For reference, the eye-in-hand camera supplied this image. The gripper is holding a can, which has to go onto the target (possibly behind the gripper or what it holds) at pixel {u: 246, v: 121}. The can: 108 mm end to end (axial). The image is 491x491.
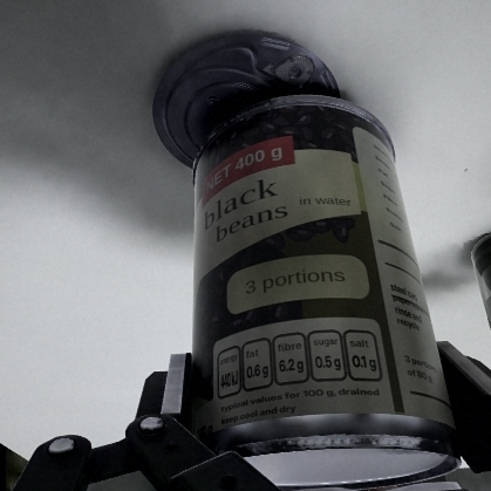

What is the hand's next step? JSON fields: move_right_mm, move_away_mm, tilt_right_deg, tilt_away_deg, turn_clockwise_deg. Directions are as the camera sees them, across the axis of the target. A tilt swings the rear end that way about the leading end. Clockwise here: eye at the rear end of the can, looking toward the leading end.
{"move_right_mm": -15.2, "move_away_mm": -17.2, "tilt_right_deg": 0, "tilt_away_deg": 0, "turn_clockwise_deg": 0}
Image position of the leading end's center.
(291, 174)
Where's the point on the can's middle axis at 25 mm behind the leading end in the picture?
(297, 228)
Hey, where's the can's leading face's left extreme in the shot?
(194, 183)
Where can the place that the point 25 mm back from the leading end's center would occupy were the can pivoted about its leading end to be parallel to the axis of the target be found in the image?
(297, 229)
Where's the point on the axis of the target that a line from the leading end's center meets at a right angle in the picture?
(247, 145)
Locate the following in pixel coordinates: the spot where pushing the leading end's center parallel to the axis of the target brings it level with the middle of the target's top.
(289, 150)
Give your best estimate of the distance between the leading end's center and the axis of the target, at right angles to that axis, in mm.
23.0 mm
